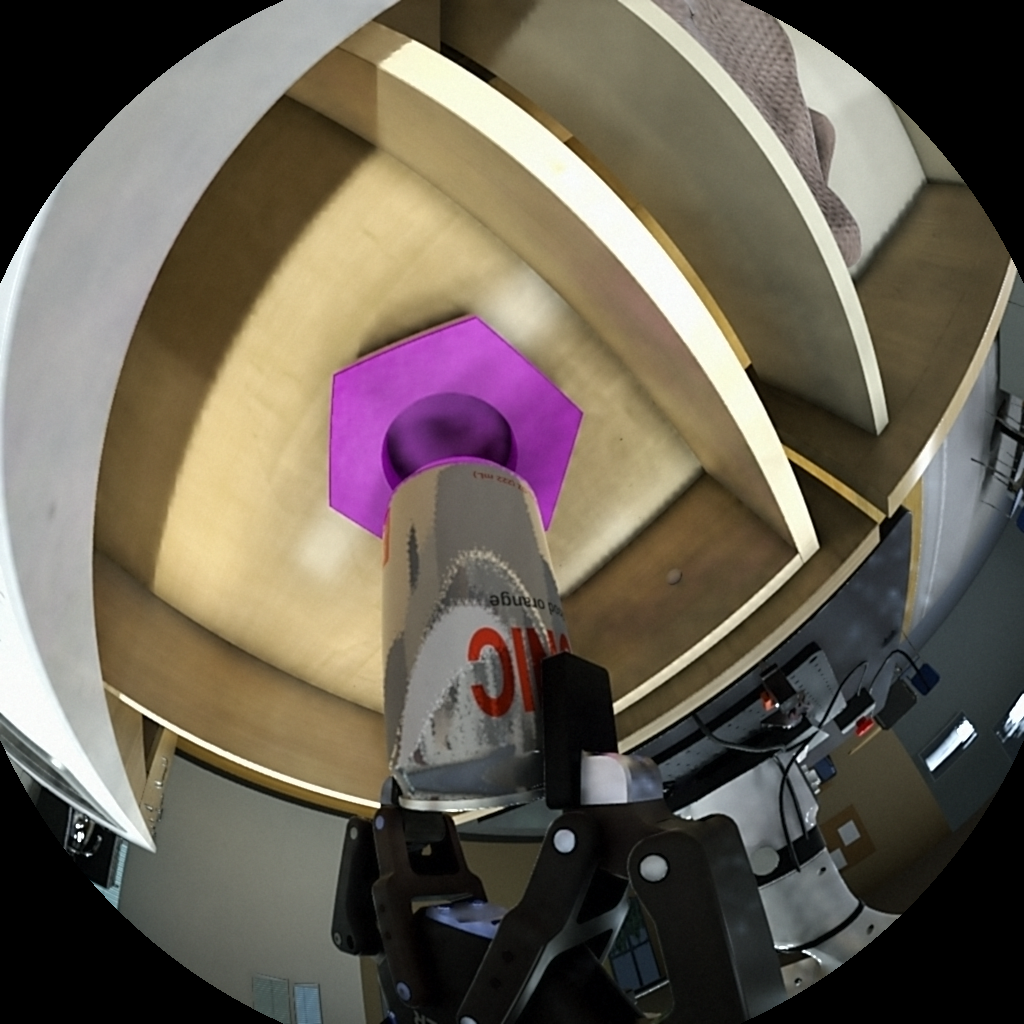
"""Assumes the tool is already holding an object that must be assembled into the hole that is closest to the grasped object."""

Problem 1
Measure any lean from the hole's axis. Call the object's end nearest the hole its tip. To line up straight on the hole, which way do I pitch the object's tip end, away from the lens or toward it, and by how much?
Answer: Away from the lens, 22.3°
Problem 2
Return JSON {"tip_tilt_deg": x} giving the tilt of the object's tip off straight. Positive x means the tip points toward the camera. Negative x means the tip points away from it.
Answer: {"tip_tilt_deg": 22.3}
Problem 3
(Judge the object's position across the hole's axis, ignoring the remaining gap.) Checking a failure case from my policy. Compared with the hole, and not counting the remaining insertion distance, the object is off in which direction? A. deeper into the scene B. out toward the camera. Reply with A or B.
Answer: A
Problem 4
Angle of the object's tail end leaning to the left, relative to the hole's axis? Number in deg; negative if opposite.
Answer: -1.4
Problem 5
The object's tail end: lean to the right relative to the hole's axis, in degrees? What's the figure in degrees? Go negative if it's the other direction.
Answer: 1.4
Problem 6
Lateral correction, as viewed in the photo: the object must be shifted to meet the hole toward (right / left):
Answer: Left
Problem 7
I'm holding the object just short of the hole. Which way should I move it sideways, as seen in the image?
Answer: Left.
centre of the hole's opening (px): (449, 459)
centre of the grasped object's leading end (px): (459, 498)
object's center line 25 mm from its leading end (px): (464, 553)
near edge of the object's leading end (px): (459, 454)
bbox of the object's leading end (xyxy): [399, 454, 519, 532]
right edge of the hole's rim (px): (517, 457)
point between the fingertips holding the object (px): (491, 677)
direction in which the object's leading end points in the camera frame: [-0.15, -0.80, 0.58]
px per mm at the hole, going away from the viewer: 2.2
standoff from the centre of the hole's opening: 19.6 mm
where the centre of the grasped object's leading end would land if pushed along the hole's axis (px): (458, 476)
